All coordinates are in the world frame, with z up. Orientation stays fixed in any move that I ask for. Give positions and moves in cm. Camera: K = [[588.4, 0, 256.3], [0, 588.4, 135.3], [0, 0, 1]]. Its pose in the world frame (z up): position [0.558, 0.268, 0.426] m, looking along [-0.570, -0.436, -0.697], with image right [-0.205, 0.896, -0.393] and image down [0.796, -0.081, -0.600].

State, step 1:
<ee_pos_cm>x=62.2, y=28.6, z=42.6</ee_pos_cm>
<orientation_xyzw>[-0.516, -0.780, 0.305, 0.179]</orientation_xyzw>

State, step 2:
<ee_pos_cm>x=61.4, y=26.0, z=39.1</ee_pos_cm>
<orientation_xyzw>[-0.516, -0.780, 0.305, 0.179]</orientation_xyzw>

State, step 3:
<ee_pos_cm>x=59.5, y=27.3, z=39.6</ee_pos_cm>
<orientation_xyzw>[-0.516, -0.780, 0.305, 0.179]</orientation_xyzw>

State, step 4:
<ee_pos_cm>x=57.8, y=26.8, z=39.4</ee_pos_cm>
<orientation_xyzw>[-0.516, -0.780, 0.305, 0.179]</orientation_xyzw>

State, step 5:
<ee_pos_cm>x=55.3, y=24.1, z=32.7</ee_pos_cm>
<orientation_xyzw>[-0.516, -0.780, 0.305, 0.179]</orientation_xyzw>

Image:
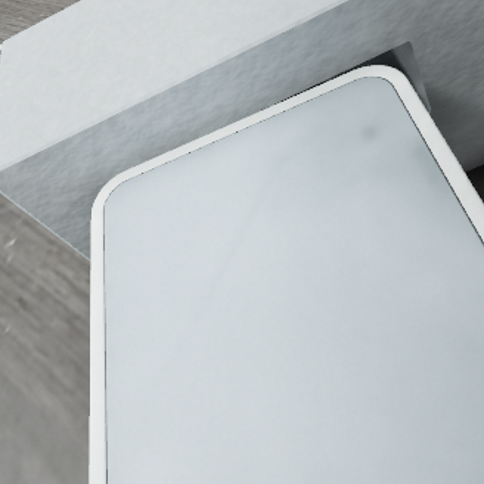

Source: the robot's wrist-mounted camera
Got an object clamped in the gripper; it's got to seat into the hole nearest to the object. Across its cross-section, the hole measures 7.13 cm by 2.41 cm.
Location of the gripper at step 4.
x=57.8, y=26.8, z=39.4
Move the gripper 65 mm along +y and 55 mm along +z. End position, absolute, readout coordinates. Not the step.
x=55.3, y=30.6, z=38.2
